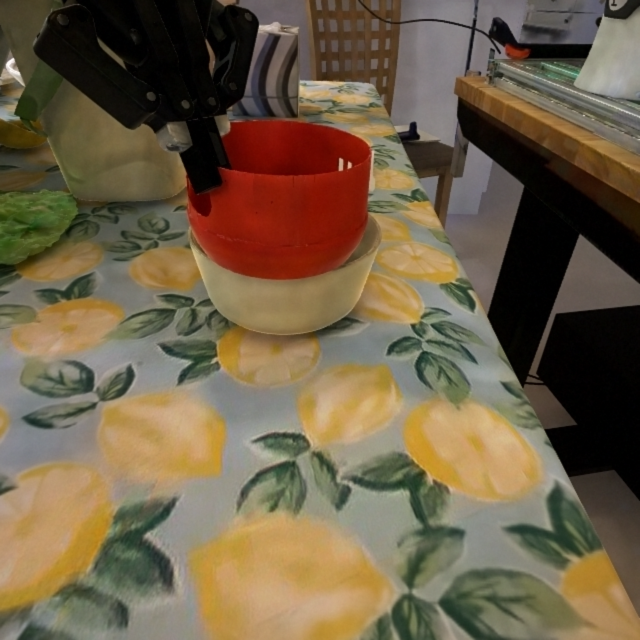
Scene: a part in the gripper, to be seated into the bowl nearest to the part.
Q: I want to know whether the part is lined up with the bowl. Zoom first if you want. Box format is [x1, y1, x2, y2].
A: [50, 70, 400, 420]
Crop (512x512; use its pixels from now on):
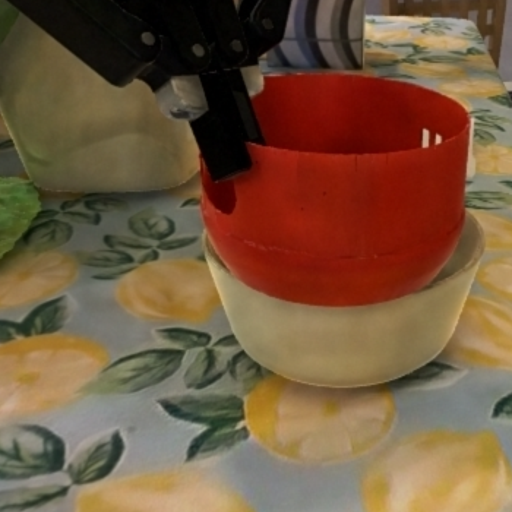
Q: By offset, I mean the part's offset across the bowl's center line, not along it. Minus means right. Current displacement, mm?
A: 5.5 mm
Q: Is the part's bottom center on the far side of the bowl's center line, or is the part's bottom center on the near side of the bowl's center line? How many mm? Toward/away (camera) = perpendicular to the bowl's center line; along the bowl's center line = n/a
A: Near side, 28.9 mm
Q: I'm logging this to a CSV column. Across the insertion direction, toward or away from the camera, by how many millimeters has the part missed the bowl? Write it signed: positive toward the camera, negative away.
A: 28.9
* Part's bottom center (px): [334, 252]
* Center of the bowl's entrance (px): [345, 230]
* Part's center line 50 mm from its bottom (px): [334, 151]
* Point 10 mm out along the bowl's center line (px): [345, 212]
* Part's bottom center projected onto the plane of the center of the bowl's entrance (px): [334, 255]
